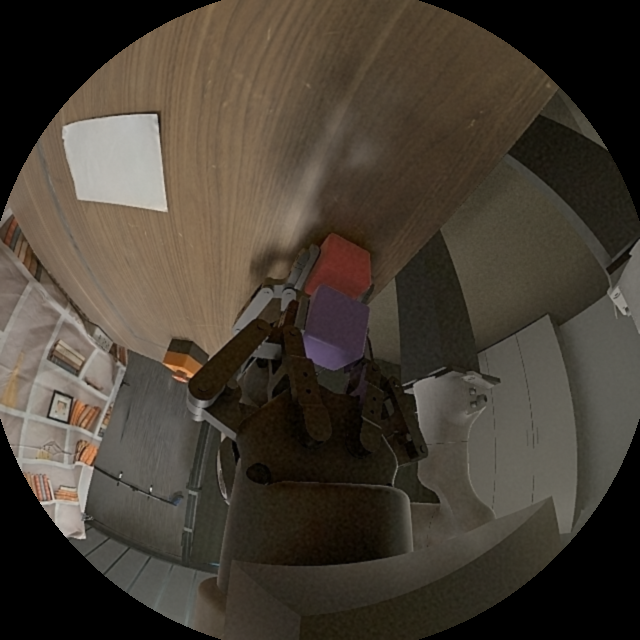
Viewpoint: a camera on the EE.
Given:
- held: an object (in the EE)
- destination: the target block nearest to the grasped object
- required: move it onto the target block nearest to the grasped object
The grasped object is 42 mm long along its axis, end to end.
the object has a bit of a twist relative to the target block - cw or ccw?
ccw
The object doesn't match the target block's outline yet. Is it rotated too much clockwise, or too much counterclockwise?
It's rotated too much counterclockwise.
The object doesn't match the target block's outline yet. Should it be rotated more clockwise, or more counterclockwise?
It should be rotated more clockwise.
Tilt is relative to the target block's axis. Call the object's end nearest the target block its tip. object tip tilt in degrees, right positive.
7
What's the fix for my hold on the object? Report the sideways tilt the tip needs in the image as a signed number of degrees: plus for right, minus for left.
-7°
